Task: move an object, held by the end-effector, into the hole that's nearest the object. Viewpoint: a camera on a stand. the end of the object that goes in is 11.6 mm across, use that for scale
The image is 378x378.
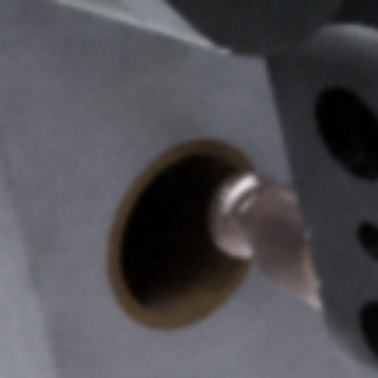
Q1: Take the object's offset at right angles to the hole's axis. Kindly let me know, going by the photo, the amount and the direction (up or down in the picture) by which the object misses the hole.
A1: Up, 4.1 mm
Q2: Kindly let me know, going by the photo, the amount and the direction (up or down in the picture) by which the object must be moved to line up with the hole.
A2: Down, 4.1 mm
